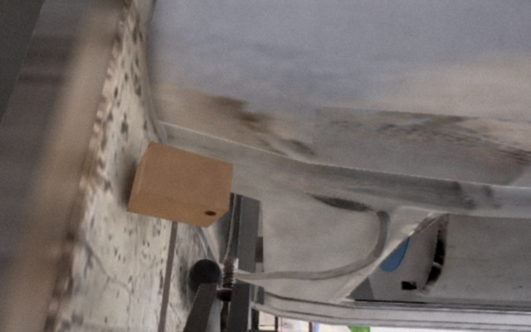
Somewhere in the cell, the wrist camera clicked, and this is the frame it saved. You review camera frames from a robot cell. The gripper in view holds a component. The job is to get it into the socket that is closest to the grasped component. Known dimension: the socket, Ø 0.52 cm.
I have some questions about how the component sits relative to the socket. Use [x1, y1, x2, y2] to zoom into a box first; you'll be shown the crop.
[150, 180, 290, 320]
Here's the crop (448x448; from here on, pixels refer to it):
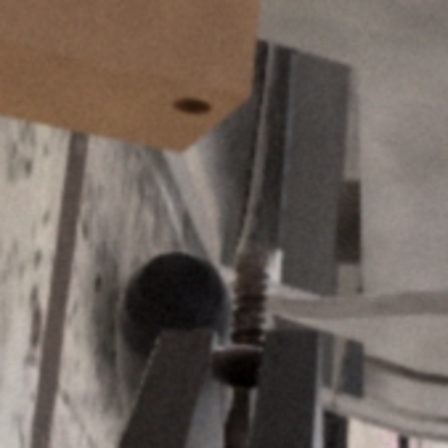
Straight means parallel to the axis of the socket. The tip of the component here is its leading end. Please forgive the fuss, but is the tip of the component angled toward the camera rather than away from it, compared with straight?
No
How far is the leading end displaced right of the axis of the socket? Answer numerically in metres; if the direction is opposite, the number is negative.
0.010
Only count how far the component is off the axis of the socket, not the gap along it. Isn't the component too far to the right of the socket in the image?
Yes
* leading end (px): (253, 247)
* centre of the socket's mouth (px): (192, 106)
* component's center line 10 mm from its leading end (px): (247, 325)
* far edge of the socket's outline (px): (191, 113)
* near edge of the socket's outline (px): (192, 99)
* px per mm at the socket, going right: 7.6
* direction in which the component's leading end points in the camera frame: [0.02, -0.80, 0.60]
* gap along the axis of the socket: 0.019 m
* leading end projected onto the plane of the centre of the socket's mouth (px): (266, 107)
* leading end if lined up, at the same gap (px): (175, 245)
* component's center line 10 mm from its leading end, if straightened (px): (246, 328)
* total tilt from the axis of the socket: 8°
